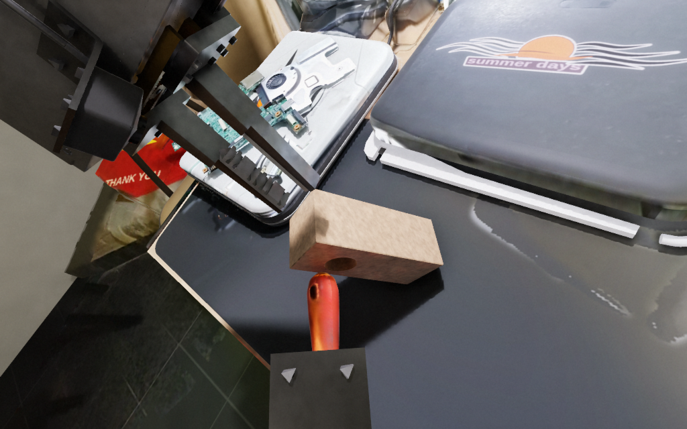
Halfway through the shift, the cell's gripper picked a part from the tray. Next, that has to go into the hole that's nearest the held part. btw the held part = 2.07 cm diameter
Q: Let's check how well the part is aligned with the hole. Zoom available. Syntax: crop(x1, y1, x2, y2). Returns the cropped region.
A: crop(250, 240, 390, 380)
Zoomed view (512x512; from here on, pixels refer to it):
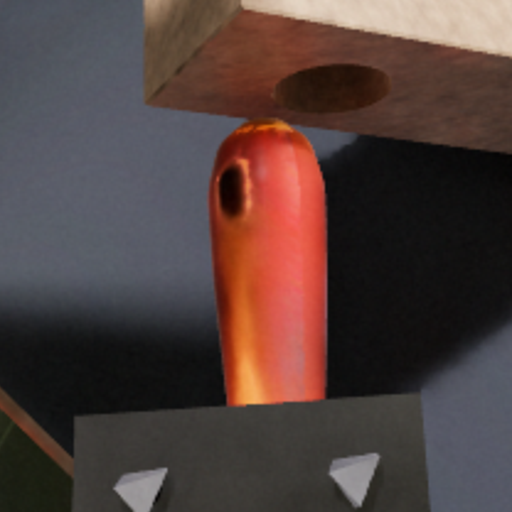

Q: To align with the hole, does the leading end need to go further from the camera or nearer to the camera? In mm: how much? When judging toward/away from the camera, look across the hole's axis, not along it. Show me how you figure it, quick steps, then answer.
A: Leading end at (263, 123), hole at (332, 90)
Gap along the axis ≈ 5.0 mm
Pushed straight in, it lands at (261, 98)
Its miss has a component of 2.3 px further from the camera
Scale that way ≈ 2.18 px/mm
Offset = 2.3 / 2.18 = 1.1 mm
=> nearer, 1.1 mm

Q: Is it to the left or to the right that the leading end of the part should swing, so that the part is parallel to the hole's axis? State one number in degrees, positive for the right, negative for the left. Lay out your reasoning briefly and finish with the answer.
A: Leading end at (263, 123)
30 mm back along its center line: (271, 294)
If it were straight, that would be at (272, 290)
The difference has a component of 1.5 px to the left
At about 5.92 px/mm, that's 1.5 / 5.92 = 0.3 mm
Its tail end leans asin(0.3 / 30) = 1° that way, so its leading end points to the right
=> -1

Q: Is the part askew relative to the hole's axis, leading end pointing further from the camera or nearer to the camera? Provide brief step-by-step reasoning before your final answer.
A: If it were straight, the part would be seen about 68° from end-on
It's seen about 74° from end-on
Its tail end leans 74 - 68 = 6° further from the camera, so its leading end points nearer to the camera
=> nearer
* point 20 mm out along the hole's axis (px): (341, 195)
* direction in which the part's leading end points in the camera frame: [-0.08, -0.89, 0.44]
